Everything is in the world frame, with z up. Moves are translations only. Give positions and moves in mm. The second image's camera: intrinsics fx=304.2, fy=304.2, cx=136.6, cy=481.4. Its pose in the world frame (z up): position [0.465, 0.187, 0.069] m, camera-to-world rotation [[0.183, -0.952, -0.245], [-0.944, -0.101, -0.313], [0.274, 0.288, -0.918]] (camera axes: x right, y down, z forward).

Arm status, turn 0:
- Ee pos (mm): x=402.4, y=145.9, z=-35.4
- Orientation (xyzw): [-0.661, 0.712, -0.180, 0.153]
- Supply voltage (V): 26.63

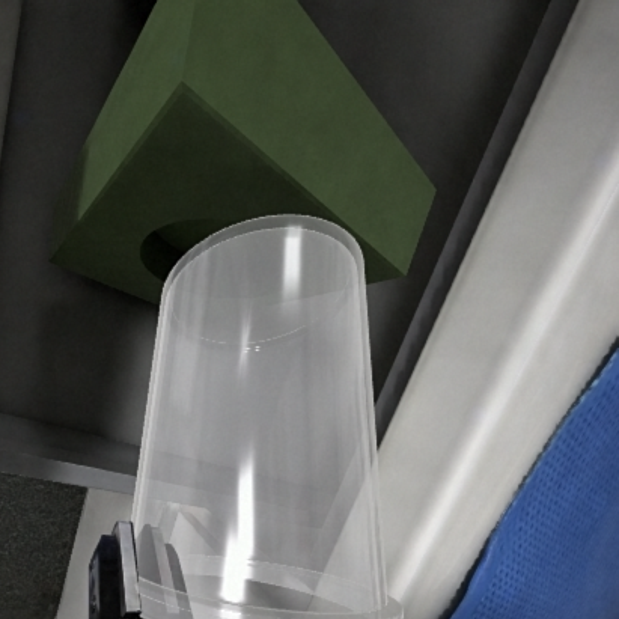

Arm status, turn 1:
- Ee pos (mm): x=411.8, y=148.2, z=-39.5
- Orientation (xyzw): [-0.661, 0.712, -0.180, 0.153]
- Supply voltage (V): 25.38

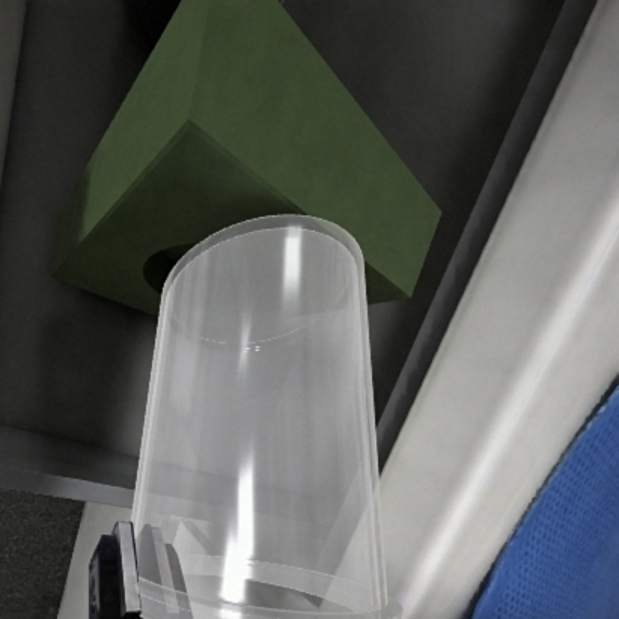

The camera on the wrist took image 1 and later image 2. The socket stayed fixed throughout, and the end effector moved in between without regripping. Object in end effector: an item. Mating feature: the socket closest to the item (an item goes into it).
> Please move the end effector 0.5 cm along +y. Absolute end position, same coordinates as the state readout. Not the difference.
x=411.8, y=153.2, z=-39.5
